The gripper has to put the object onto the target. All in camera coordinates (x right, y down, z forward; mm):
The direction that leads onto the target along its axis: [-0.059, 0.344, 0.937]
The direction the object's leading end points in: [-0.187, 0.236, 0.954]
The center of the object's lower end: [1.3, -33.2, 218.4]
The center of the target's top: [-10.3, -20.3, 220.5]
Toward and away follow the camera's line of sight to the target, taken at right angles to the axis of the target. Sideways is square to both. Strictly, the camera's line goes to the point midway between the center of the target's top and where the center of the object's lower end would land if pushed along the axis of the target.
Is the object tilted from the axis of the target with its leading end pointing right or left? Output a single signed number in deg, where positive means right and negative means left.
-8
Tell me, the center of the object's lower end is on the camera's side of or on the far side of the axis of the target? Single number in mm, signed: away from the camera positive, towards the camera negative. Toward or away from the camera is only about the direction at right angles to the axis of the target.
12.2
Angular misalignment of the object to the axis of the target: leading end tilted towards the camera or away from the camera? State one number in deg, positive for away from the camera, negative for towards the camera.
6
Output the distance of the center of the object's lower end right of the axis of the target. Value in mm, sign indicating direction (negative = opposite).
10.4
